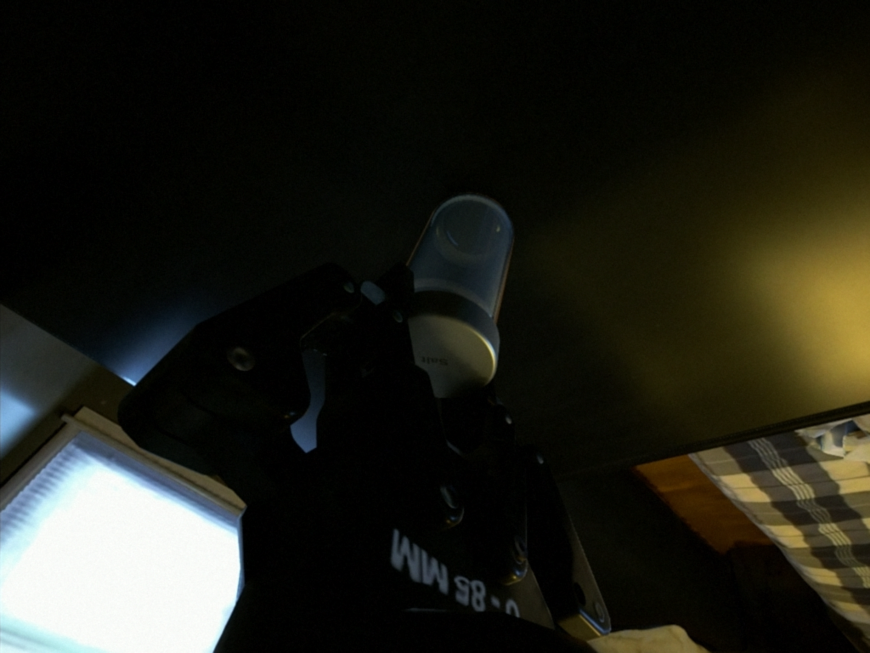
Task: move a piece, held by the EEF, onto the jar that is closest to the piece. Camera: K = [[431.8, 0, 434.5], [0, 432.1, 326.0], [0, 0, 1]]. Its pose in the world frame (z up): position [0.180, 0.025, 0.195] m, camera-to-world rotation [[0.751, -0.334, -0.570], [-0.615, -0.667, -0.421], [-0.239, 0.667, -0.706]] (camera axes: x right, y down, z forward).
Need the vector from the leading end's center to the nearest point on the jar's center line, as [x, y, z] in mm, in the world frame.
[-1.3, 1.7, 0.0]
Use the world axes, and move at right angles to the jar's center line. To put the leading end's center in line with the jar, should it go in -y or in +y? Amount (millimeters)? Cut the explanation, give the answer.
+y, 1.7 mm
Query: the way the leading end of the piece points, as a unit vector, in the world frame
[-0.05, 0.03, -1.00]
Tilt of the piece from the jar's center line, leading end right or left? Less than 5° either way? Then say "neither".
neither
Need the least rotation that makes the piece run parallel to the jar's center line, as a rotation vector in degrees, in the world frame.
[-2, -3, 0]
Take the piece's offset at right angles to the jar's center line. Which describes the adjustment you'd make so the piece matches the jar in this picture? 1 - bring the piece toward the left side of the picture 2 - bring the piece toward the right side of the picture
1
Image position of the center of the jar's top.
[438, 327]
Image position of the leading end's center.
[441, 335]
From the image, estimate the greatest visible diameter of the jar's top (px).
107 px
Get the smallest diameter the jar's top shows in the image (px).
76 px
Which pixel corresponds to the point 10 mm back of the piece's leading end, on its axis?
[436, 354]
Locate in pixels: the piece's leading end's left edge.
[385, 318]
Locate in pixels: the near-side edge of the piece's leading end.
[455, 292]
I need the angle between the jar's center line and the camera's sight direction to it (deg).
45°
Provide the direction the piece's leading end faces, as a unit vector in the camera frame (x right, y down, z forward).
[0.18, -0.67, 0.72]
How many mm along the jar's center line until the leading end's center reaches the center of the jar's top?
3.9 mm
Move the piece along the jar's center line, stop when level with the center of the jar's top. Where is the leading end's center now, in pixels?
[443, 328]
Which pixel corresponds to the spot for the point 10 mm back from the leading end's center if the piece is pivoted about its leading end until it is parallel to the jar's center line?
[434, 354]
